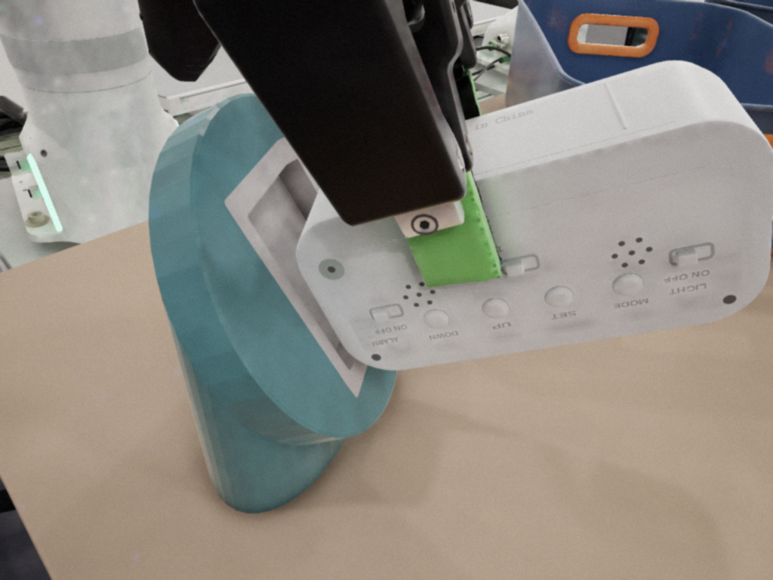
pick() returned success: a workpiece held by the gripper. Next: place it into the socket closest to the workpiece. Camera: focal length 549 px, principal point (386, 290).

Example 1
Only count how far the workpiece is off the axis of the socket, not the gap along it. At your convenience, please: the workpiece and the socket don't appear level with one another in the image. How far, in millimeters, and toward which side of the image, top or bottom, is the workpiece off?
Toward the bottom, 5.4 mm
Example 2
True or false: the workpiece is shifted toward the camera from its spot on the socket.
False
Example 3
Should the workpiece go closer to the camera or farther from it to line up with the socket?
Closer
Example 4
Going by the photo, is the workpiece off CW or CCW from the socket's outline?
It's off 6° CCW.
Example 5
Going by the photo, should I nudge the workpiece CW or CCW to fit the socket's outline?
Nudge it 6° CW.
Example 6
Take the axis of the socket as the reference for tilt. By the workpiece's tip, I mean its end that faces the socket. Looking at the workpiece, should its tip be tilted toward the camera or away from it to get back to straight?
away
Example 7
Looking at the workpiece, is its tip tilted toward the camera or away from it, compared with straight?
toward
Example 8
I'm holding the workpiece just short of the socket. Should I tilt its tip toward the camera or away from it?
Away from the camera.
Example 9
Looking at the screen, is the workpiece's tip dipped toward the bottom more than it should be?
No
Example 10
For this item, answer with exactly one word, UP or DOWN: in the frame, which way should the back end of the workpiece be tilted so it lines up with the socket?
UP
